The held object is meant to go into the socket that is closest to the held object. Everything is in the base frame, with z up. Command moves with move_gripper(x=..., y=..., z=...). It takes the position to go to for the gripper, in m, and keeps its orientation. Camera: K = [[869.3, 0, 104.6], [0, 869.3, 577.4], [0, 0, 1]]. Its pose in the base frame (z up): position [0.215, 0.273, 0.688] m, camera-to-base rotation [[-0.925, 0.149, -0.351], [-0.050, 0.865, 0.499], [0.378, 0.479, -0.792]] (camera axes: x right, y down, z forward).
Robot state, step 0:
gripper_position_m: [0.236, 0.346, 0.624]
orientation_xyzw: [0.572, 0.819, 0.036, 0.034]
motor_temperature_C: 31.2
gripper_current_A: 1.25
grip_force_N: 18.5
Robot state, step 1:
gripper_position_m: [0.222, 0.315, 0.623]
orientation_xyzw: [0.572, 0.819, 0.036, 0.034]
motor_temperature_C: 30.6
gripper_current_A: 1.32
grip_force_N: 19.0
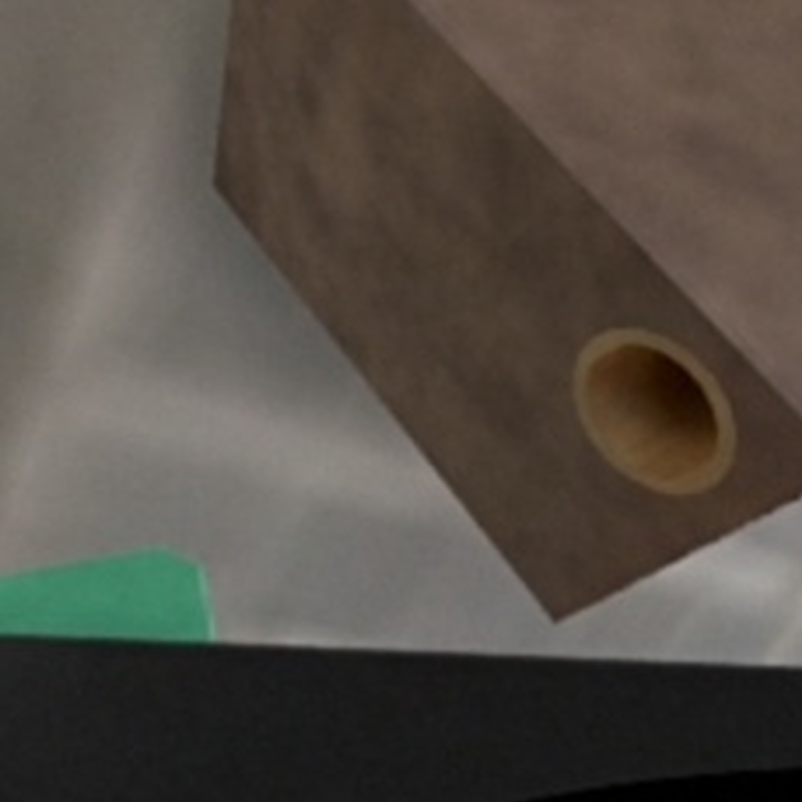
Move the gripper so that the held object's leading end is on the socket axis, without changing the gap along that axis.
move_gripper(x=0.222, y=0.315, z=0.629)
